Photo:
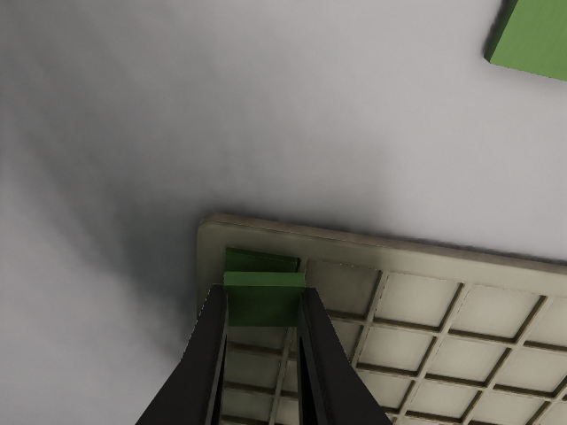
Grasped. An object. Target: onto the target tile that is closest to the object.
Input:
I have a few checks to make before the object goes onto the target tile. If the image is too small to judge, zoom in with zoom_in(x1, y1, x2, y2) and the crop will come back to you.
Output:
zoom_in(200, 180, 360, 340)
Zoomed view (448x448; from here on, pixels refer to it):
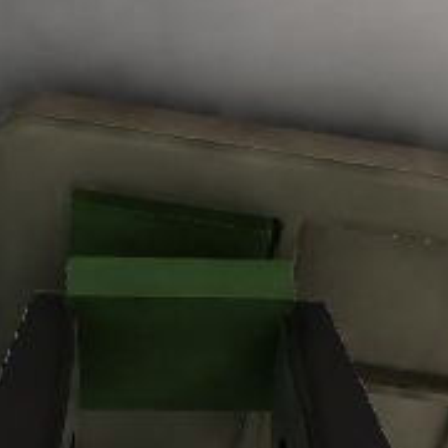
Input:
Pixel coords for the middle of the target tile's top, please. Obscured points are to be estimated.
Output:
(162, 291)
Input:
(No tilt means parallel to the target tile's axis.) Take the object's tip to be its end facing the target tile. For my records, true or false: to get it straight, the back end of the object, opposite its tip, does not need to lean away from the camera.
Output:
True
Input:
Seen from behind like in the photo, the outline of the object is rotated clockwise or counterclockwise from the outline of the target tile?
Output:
counterclockwise
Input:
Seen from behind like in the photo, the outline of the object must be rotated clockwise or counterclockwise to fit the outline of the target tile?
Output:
clockwise
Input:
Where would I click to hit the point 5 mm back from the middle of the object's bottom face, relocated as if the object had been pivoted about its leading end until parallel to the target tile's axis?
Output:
(172, 349)
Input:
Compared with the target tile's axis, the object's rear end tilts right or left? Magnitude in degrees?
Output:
Right, 9 degrees
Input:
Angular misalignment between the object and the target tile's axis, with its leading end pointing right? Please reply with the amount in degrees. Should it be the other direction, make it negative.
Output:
-9
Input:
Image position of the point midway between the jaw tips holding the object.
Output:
(178, 325)
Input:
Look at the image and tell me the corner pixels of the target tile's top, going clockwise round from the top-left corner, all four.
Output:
(68, 201), (272, 232), (247, 373), (61, 343)
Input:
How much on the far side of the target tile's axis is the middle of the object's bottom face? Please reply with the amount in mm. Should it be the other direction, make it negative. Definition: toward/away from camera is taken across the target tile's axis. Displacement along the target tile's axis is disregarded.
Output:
-5
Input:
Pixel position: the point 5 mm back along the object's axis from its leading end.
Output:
(178, 355)
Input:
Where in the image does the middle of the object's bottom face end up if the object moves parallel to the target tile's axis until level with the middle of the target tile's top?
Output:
(189, 264)
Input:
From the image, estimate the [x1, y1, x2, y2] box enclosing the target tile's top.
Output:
[61, 201, 272, 373]
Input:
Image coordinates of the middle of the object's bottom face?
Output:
(178, 319)
